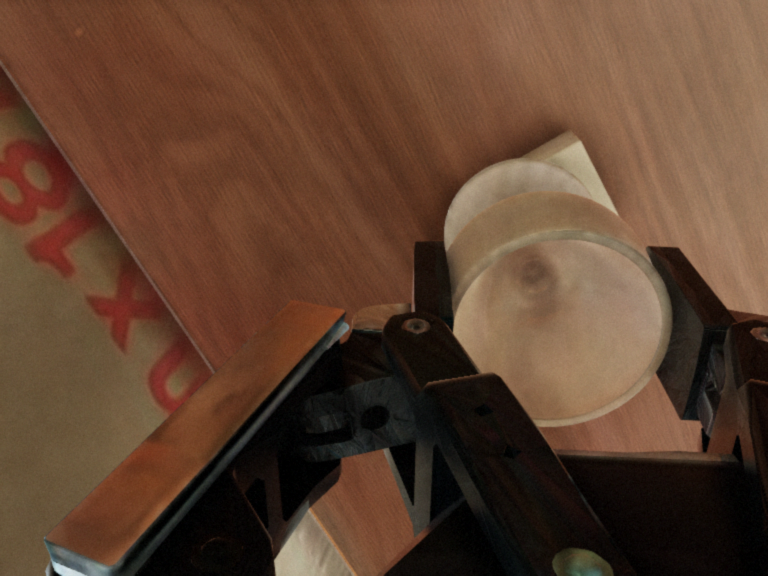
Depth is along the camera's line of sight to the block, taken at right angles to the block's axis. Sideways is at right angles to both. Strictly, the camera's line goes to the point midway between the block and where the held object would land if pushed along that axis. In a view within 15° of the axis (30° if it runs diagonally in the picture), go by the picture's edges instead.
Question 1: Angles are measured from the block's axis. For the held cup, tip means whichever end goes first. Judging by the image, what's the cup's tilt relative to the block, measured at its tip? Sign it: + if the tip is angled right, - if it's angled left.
2°
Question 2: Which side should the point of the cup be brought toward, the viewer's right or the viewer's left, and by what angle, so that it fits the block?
The viewer's left, 2°
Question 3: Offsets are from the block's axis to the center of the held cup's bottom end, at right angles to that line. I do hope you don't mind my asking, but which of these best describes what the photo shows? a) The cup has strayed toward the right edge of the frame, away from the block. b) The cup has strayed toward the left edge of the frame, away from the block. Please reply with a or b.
b
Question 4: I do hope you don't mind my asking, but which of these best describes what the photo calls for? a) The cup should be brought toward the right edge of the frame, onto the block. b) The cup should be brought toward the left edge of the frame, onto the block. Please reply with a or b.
a
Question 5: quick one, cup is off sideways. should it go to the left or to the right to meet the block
to the right
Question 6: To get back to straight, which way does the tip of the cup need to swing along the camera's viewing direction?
Away from the camera
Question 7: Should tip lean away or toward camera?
away
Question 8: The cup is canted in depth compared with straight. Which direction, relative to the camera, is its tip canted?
Toward the camera
